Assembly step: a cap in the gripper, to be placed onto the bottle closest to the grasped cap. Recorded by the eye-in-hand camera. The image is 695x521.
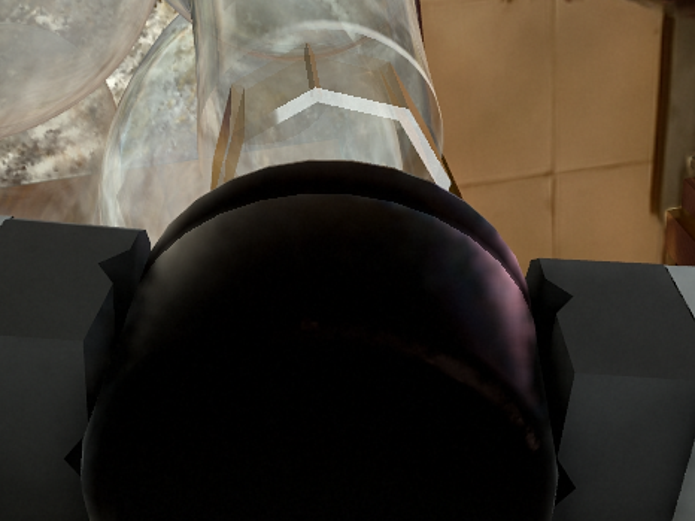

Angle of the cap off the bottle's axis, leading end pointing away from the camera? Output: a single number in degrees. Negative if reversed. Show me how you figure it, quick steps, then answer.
Leading end at [335, 322]
10 mm back along its center line: [326, 421]
If it were straight, that would be at [348, 408]
The difference has a component of 10.3 px away from the camera
At about 11.51 px/mm, that's 10.3 / 11.51 = 0.9 mm
Its back end leans asin(0.9 / 10) = 5° that way, so its leading end points toward the camera
Answer: -5
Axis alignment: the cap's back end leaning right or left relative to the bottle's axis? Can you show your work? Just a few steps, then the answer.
Leading end at [335, 322]
10 mm back along its center line: [326, 421]
If it were straight, that would be at [348, 408]
The difference has a component of 23.2 px left
At about 14.86 px/mm, that's 23.2 / 14.86 = 1.6 mm
Its back end leans asin(1.6 / 10) = 9° that way, so its leading end points right
Answer: left
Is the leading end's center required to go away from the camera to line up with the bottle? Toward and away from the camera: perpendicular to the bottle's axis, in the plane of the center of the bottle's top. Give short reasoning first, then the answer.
Leading end at [335, 322], bottle at [330, 200]
Gap along the axis ≈ 23.9 mm
Pushed straight on, it lands at [315, 181]
Its miss has a component of 21.3 px toward the camera
Scale that way ≈ 8.85 px/mm
Offset = 21.3 / 8.85 = 2.4 mm
Answer: yes
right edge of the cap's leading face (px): [531, 309]
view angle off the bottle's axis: 28°
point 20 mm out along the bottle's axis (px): [350, 315]
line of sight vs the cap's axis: 42°
